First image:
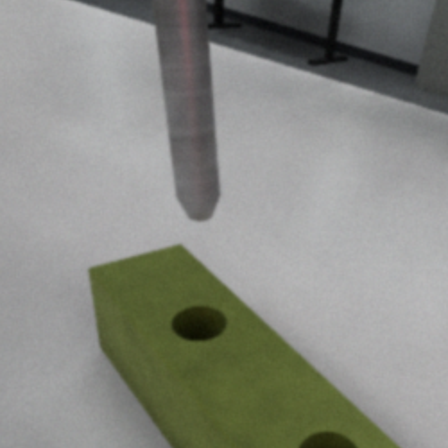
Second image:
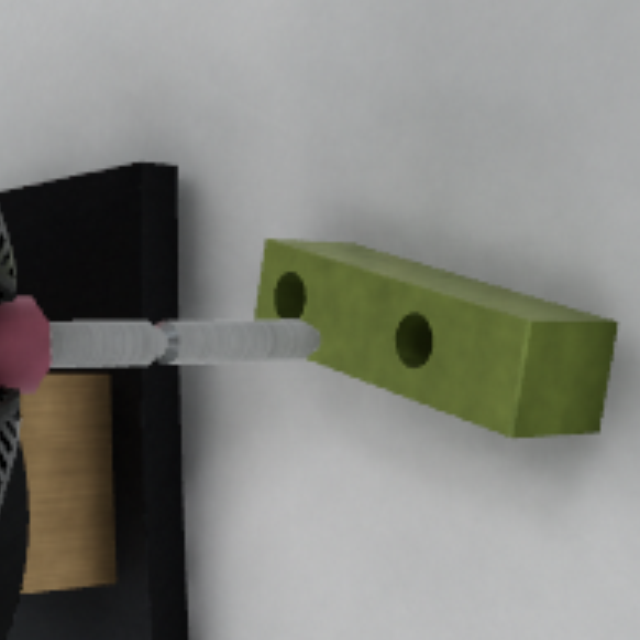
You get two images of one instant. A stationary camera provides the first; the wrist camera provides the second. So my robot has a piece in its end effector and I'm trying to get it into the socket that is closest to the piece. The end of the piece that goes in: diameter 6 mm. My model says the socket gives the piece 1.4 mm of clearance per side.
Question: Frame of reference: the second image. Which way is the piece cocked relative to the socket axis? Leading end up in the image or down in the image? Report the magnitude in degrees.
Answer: Up, 1°
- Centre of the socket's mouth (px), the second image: (413, 340)
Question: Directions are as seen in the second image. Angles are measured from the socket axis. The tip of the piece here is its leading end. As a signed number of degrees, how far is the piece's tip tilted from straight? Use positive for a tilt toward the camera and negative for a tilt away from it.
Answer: -9°
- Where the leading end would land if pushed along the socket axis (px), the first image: (199, 323)
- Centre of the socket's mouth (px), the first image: (199, 322)
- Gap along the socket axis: 20.4 mm
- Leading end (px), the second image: (314, 339)
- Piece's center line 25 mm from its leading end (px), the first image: (181, 23)
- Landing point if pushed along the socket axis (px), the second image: (413, 339)
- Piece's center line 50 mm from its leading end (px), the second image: (54, 344)
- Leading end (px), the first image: (200, 217)
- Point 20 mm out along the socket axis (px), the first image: (200, 219)
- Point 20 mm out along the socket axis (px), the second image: (316, 340)
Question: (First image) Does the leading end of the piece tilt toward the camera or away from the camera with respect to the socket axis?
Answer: Toward
